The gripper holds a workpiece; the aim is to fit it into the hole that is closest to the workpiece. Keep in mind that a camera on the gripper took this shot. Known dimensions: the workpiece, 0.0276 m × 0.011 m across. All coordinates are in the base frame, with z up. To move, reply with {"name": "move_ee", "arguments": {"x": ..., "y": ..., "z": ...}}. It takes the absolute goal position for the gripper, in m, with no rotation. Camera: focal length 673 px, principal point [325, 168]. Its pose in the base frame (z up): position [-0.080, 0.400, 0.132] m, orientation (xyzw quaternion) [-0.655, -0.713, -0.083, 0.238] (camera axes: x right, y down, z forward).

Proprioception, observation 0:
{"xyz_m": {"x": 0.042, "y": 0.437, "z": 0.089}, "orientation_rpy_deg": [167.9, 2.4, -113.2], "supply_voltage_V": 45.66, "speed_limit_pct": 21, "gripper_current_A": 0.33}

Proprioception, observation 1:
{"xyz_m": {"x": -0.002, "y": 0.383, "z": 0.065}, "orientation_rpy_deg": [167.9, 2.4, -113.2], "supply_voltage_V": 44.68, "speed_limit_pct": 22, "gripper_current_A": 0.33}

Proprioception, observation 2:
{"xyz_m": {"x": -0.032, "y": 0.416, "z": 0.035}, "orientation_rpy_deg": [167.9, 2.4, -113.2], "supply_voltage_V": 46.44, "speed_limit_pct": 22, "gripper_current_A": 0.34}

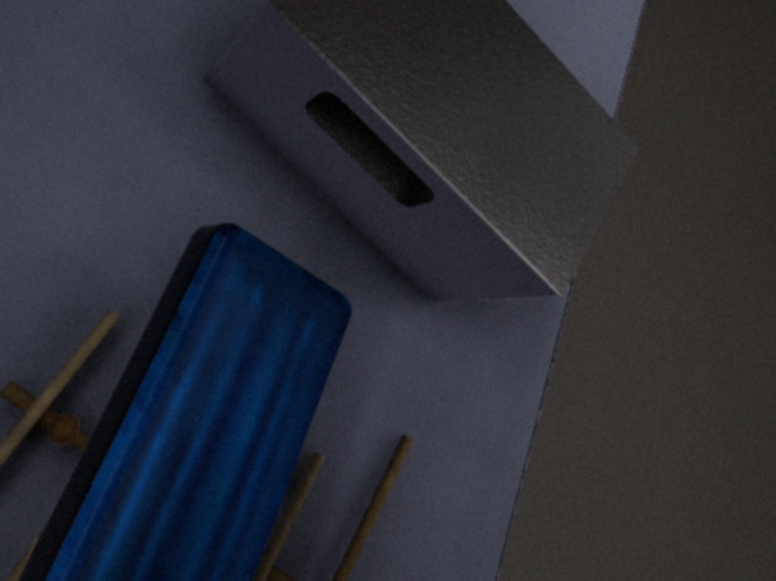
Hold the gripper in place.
{"name": "move_ee", "arguments": {"x": -0.032, "y": 0.416, "z": 0.035}}
